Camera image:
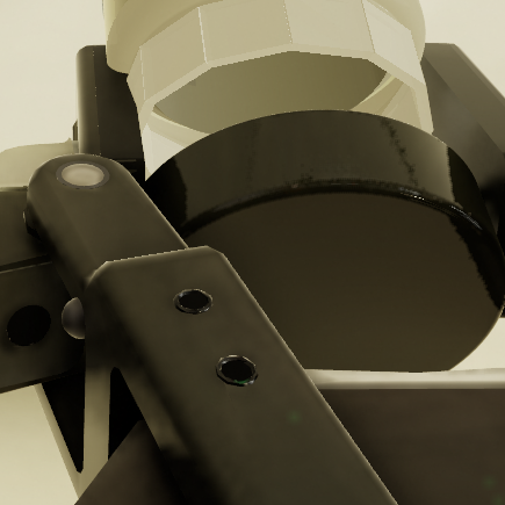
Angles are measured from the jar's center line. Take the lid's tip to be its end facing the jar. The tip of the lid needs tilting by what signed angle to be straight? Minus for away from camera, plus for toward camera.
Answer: +10°
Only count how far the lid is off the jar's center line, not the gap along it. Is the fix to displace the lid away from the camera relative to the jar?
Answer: No
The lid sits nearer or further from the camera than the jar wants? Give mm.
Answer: Further, 6 mm.
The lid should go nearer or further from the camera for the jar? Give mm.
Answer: Nearer, 6 mm.
